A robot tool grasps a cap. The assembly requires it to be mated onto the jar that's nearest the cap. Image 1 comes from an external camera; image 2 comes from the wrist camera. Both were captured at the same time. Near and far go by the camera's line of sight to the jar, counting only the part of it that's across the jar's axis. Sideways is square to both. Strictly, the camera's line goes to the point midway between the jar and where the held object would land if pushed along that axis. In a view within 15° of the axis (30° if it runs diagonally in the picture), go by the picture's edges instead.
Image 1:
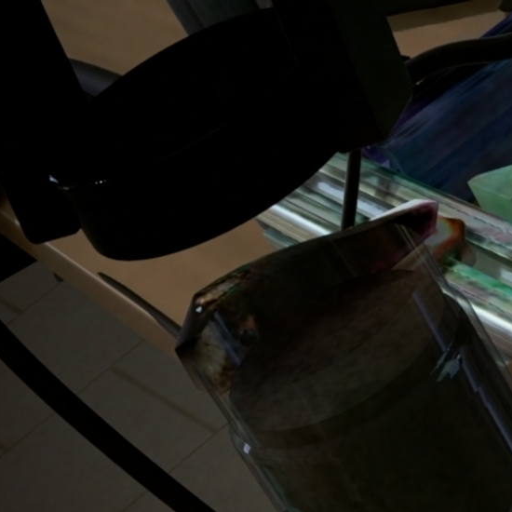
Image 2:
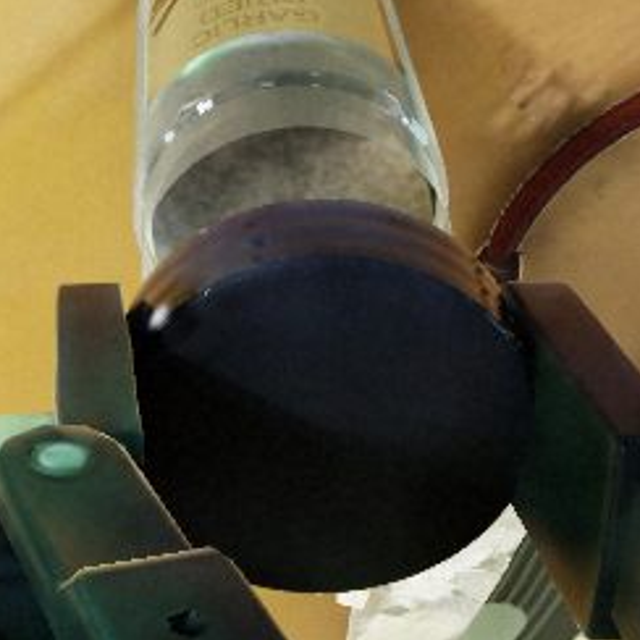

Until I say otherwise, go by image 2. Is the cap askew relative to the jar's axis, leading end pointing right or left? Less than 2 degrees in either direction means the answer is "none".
none
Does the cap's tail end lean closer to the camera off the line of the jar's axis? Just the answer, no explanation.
yes
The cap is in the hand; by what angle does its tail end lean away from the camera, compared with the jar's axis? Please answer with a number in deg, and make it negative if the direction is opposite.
-2.3
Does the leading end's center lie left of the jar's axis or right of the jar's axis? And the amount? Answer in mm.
0.3 mm right
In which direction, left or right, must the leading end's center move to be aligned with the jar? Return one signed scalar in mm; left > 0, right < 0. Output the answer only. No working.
0.3
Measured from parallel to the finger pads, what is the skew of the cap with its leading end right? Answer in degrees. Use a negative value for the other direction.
3.9
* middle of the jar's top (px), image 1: (335, 347)
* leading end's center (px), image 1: (227, 166)
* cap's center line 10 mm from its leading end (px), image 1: (192, 109)
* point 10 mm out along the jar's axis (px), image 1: (303, 296)
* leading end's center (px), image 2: (312, 370)
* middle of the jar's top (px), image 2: (290, 228)
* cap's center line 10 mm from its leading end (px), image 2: (319, 423)
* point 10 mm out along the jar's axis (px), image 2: (296, 270)
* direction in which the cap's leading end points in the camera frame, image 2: [0.08, -0.52, 0.85]
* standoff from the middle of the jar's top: 33.3 mm
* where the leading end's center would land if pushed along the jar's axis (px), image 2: (291, 216)
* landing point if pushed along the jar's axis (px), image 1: (337, 339)
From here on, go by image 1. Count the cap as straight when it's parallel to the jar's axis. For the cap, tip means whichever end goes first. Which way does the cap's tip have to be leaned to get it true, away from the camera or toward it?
Away
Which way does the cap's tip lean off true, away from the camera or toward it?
Toward
